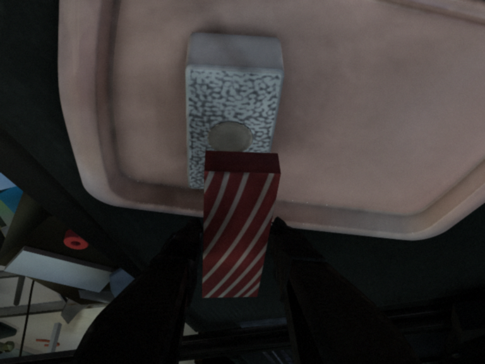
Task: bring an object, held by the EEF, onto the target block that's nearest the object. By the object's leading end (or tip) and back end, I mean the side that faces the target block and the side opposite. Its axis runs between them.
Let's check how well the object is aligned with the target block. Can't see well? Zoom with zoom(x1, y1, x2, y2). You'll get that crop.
zoom(110, 10, 410, 310)
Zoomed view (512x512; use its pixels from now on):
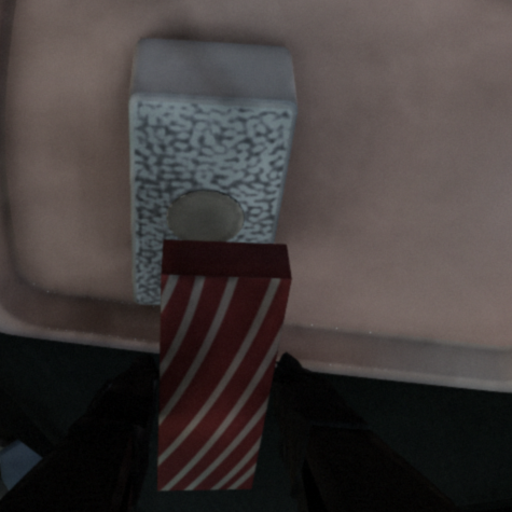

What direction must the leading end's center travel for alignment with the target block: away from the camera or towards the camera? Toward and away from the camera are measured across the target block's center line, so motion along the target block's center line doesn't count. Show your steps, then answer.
Leading end at (213,363), target block at (204,222)
Gap along the axis ≈ 31.7 mm
Pushed straight on, it lands at (212,261)
Its miss has a component of 39.0 px away from the camera
Scale that way ≈ 2.67 px/mm
Offset = 39.0 / 2.67 = 14.6 mm
So: Towards

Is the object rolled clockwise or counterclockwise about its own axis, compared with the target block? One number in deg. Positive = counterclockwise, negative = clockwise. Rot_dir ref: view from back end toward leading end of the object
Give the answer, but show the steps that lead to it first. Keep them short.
Across its leading end, its midline runs from (161,361) to (264,364)
Matched to the target block, that would run from (161,361) to (264,364)
So it's rolled about 0°
So: 0

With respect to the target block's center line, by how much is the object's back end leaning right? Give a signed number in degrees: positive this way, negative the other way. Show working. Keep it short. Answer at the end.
Leading end at (213,363)
10 mm back along its center line: (213,397)
If it were straight, that would be at (213,400)
The difference has a component of 0.2 px right
At about 4.43 px/mm, that's 0.2 / 4.43 = 0.0 mm
Its back end leans asin(0.0 / 10) = 0° that way
So: 0

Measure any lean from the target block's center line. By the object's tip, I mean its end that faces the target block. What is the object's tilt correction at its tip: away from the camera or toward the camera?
The tip needs 7° toward the camera.

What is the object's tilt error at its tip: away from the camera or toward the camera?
The tip is off by 7° away from the camera.

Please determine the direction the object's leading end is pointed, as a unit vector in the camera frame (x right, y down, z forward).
[-0.02, -0.70, 0.71]

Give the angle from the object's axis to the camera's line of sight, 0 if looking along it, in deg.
50

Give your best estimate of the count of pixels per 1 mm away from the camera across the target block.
2.8

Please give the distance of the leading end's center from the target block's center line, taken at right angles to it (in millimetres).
14.8
